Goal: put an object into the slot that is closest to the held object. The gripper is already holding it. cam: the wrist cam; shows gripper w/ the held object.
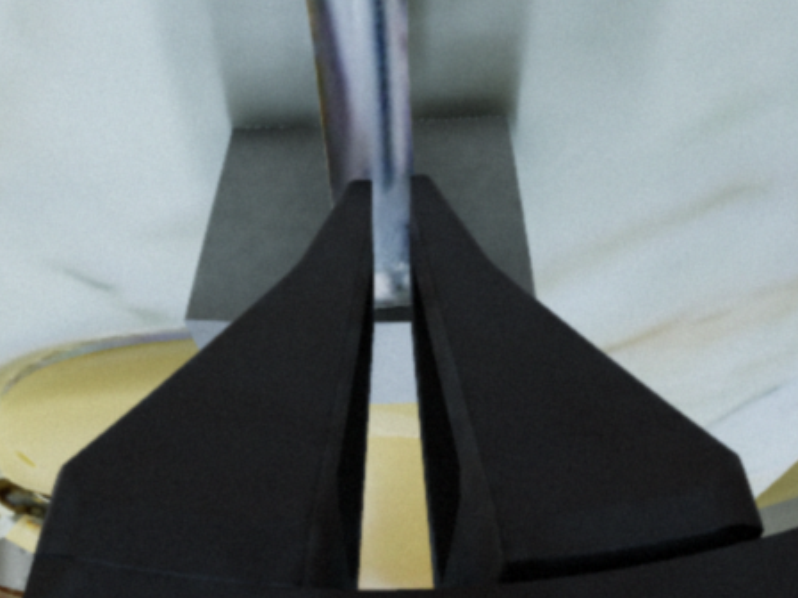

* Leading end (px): (384, 309)
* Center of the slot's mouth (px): (385, 297)
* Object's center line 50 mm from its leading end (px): (362, 62)
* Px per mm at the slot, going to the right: 5.3
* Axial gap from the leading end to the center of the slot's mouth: 3 mm
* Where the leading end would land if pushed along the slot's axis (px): (385, 317)
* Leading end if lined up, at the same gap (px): (384, 288)
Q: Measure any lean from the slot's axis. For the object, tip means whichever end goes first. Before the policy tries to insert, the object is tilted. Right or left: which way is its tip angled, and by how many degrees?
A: Left, 2 degrees
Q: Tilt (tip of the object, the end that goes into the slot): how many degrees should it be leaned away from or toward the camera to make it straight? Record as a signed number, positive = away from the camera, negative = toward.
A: 12°
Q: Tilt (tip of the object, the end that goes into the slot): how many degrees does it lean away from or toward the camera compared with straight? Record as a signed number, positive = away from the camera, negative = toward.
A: -12°
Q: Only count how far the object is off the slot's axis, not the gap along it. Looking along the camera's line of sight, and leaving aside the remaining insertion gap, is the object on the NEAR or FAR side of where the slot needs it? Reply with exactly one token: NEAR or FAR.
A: NEAR
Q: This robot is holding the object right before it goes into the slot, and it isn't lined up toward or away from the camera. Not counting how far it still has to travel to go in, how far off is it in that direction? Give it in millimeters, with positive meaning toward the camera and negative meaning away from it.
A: +5 mm
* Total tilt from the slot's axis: 12 deg
